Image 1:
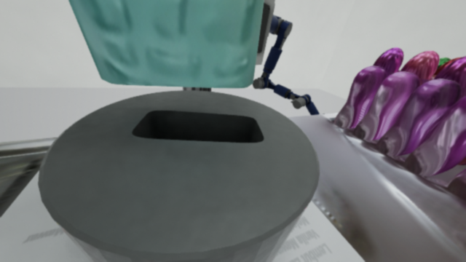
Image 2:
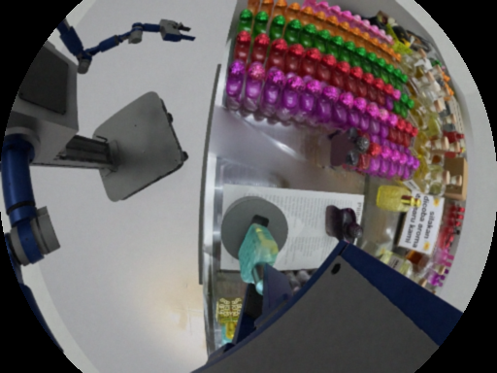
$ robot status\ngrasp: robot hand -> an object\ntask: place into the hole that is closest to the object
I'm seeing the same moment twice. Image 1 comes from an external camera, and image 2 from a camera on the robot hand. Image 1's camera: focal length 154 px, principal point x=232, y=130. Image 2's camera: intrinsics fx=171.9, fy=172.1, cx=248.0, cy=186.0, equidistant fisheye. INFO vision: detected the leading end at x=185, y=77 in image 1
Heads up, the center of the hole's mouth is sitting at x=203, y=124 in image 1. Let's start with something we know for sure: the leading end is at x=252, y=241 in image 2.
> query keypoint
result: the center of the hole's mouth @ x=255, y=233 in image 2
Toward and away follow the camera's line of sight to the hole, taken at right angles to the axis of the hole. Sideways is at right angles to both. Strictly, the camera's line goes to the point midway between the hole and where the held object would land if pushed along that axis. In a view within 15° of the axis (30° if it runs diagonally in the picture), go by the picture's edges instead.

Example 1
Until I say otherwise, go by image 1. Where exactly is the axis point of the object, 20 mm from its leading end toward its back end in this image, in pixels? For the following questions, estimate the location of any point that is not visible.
x=179, y=25
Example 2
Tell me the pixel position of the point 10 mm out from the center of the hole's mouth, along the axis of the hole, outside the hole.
x=203, y=106
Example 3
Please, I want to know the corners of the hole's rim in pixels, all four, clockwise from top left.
x=151, y=109, x=254, y=116, x=267, y=144, x=126, y=137
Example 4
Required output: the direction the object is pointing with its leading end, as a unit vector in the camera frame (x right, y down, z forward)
[-0.06, 0.82, 0.56]
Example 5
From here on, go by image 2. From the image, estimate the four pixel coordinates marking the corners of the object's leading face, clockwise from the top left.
x=252, y=221, x=268, y=227, x=252, y=259, x=236, y=255
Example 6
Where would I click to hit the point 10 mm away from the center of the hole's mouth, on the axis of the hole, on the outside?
x=256, y=235
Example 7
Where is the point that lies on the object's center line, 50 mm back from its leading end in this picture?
x=257, y=258
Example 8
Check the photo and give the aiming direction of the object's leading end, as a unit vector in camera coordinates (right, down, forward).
[-0.11, -0.12, 0.99]
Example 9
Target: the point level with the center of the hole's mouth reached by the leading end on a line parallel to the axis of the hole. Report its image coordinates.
x=250, y=237
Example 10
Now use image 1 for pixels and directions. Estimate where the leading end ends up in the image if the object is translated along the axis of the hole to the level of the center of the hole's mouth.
x=187, y=119
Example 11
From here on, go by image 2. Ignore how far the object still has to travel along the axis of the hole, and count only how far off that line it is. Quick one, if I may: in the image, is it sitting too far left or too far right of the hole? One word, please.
left
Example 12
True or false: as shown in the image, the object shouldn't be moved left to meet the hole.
True
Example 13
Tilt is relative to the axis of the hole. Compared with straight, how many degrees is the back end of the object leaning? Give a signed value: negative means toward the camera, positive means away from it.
+4°
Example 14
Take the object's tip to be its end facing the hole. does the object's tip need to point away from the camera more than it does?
yes
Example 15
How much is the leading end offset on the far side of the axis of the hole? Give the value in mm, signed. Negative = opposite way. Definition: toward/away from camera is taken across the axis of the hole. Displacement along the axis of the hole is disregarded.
4
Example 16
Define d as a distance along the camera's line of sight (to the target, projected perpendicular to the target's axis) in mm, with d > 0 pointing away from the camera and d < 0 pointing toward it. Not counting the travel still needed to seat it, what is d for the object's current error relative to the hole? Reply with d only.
4
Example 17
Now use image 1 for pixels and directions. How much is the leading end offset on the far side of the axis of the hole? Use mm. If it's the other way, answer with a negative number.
5
